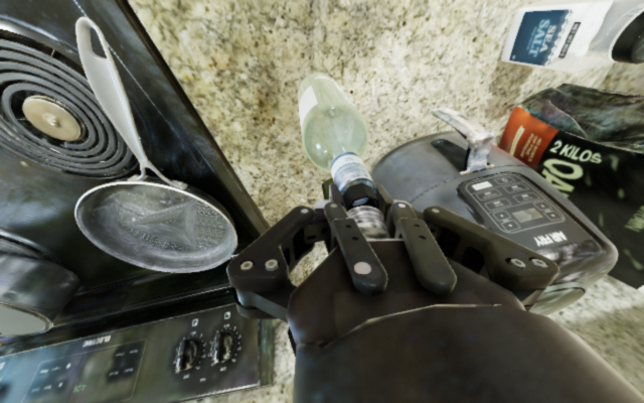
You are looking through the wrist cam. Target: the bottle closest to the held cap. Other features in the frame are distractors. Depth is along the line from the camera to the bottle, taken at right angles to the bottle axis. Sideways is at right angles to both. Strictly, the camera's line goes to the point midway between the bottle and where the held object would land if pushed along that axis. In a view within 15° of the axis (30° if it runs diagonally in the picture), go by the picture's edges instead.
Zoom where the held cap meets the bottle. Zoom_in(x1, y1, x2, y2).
zoom_in(320, 160, 430, 270)
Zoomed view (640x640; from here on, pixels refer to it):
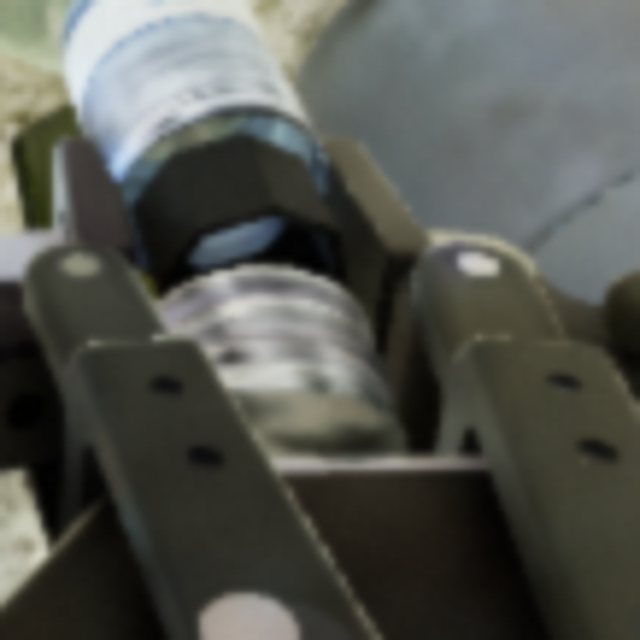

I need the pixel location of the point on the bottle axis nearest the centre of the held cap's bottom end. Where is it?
(268,322)

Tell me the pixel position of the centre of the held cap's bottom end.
(244,354)

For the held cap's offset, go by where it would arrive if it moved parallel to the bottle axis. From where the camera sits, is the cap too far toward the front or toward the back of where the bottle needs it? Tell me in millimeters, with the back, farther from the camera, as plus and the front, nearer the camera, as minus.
+4.0 mm

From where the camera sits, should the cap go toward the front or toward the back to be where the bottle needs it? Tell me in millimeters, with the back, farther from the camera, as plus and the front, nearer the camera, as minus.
-4.0 mm

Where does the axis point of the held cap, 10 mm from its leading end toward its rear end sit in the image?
(258,418)

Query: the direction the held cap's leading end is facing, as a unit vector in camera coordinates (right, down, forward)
[-0.01, -0.66, 0.75]

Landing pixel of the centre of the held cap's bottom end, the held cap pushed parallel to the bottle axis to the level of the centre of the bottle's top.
(230,315)

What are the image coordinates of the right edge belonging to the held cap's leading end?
(368,320)

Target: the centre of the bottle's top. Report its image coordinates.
(252,284)

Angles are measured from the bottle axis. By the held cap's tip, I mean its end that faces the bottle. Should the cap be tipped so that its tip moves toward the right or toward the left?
Its tip should move toward the left.
